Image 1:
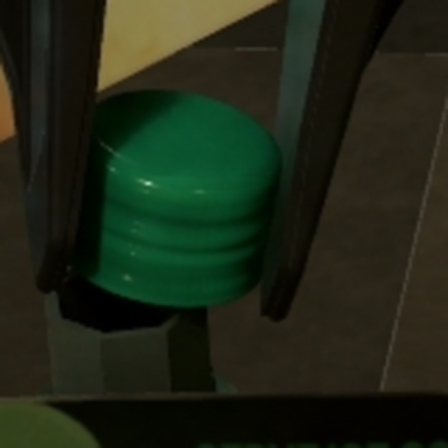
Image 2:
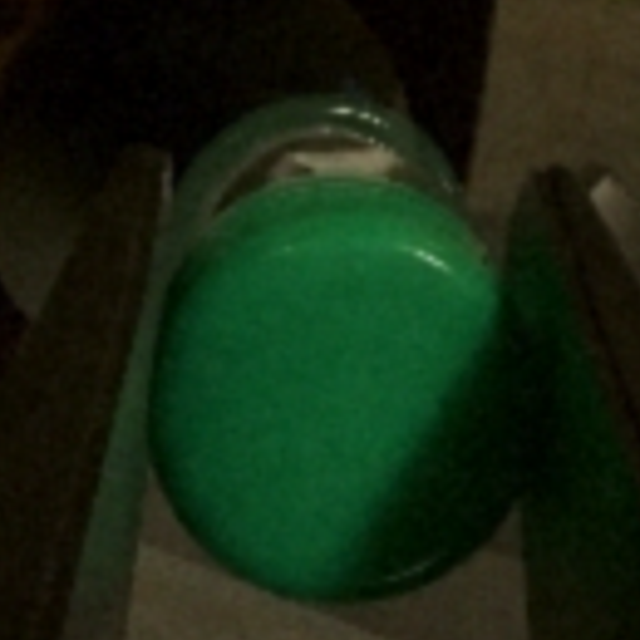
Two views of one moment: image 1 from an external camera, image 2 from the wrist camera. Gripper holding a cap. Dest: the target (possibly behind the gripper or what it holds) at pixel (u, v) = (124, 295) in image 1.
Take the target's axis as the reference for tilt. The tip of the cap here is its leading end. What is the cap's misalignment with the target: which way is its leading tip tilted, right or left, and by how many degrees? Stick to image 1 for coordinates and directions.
Left, 14 degrees
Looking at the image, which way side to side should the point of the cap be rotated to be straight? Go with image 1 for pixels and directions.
Right
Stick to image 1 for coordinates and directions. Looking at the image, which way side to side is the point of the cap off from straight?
Left
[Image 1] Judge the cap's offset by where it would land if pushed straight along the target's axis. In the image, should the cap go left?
Yes
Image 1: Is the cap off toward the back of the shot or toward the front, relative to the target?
Toward the back
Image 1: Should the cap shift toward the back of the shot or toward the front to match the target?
Toward the front
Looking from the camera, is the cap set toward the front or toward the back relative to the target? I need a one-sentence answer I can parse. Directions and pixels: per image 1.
It is set toward the back.
